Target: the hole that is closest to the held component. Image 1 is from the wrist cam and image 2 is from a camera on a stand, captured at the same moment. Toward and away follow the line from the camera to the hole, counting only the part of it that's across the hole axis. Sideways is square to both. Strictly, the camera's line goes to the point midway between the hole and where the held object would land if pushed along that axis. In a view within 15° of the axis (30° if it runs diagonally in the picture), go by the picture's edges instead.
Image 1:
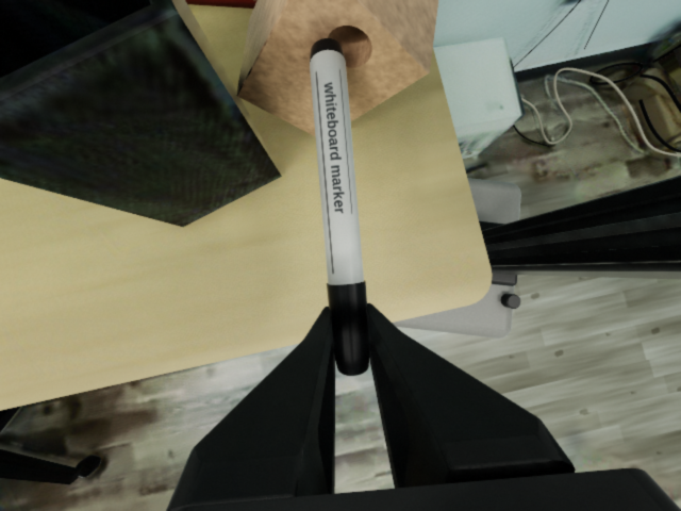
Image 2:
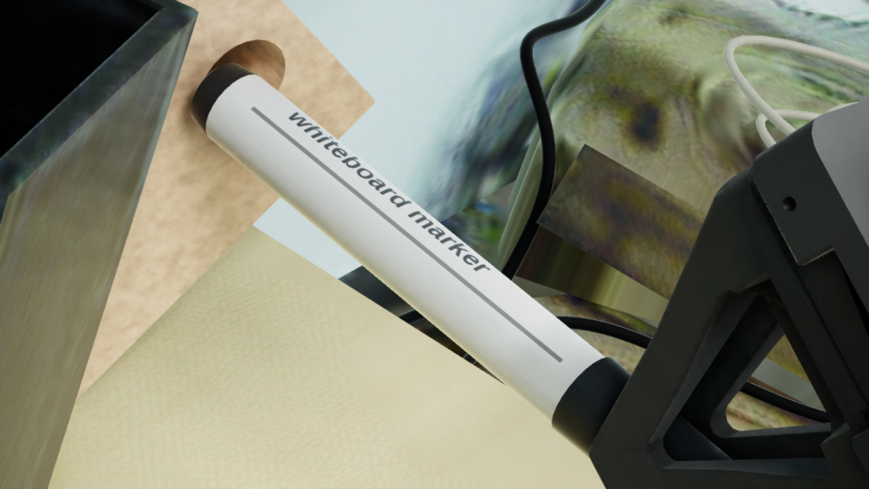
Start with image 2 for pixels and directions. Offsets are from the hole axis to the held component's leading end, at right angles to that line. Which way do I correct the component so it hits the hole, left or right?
right

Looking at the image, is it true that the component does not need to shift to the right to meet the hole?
No

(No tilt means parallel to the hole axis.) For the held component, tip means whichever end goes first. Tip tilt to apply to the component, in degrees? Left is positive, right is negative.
-5.3°

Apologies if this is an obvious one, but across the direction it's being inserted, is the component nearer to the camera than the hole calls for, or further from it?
nearer

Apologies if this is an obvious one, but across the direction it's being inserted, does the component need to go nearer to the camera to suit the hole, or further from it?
further

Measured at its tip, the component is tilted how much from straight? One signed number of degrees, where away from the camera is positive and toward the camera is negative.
-12.2°

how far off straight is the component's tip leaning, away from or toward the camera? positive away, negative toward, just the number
-12.2°

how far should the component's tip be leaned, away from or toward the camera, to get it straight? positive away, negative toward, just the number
+12.2°
